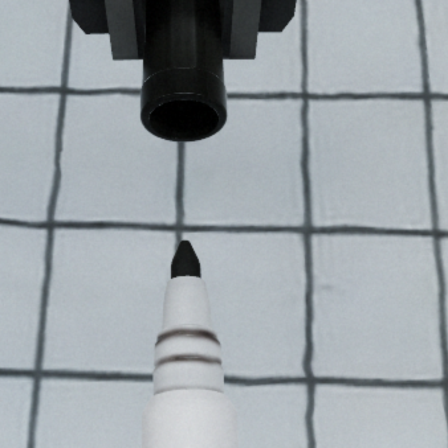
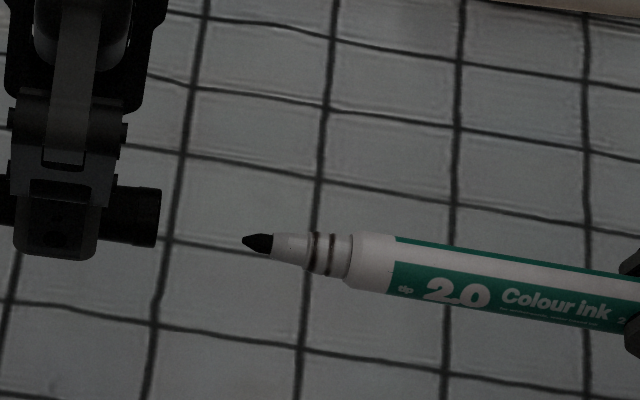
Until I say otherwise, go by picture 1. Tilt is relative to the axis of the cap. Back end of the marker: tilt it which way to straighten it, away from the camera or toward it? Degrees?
Toward the camera, 4.4°

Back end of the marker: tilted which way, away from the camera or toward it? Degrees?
Away from the camera, 4.4°

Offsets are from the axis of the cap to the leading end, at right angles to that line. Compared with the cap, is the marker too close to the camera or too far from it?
Too far

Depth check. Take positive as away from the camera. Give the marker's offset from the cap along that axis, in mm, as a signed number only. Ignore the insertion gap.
+4

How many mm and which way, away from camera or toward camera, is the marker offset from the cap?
4 mm away from the camera.
